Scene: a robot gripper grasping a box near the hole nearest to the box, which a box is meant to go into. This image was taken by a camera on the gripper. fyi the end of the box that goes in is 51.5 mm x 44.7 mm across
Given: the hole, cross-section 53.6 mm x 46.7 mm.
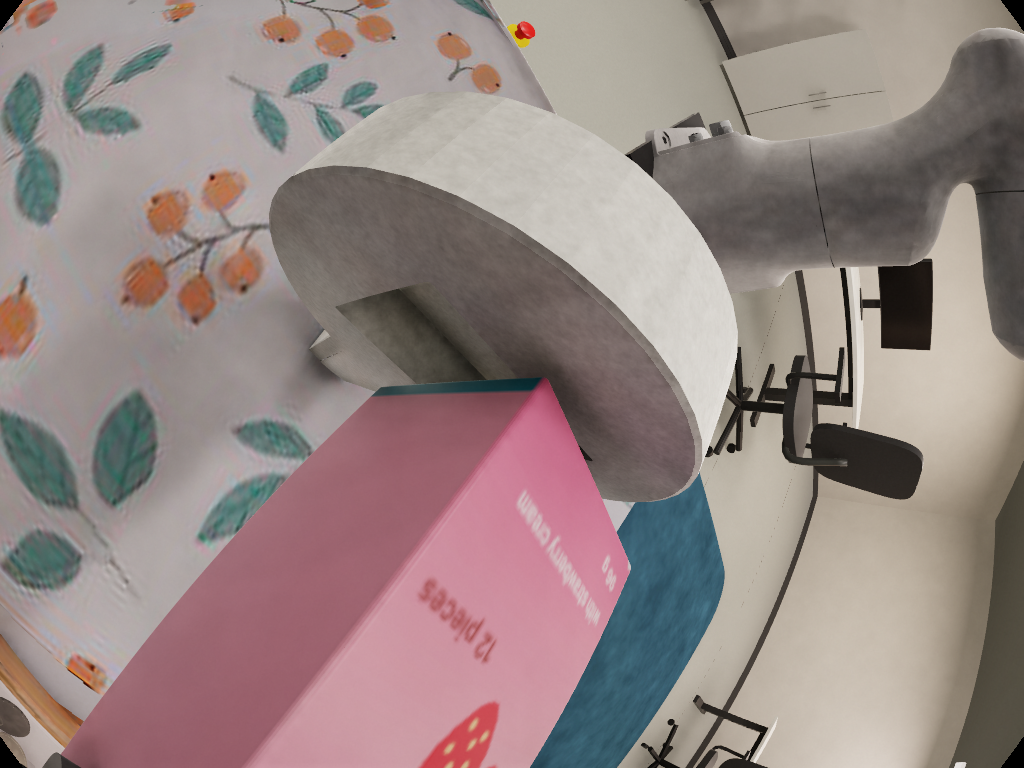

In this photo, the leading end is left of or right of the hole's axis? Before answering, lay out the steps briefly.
Leading end at (506, 478), hole at (454, 380)
Gap along the axis ≈ 12.8 mm
Pushed straight in, it lands at (536, 428)
Its miss has a component of 94.8 px right
Scale that way ≈ 4.57 px/mm
Offset = 94.8 / 4.57 = 20.7 mm
Answer: Right

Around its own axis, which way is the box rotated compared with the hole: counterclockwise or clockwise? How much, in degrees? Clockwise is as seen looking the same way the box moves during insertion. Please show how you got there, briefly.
Across its leading end, its midline runs from (448, 378) to (550, 549)
Matched to the hole, that would run from (445, 379) to (553, 549)
So it's rolled about 2° clockwise
Answer: Clockwise, 2 degrees

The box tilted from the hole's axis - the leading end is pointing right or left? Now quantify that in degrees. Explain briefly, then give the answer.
Leading end at (506, 478)
50 mm back along its center line: (358, 681)
If it were straight, that would be at (384, 676)
The difference has a component of 27.4 px left
At about 5.42 px/mm, that's 27.4 / 5.42 = 5.1 mm
Its rear end leans asin(5.1 / 50) = 6° that way, so its leading end points right
Answer: Right, 6 degrees

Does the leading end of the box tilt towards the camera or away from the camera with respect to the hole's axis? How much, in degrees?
Away, 19 degrees
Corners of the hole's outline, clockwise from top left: (334, 306), (428, 278), (593, 461), (469, 431)
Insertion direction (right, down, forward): [0.49, -0.79, 0.37]
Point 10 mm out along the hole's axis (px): (430, 416)
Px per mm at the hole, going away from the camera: 1.5
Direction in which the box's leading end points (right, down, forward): [0.49, -0.59, 0.64]
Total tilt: 20 degrees
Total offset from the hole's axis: 20.8 mm
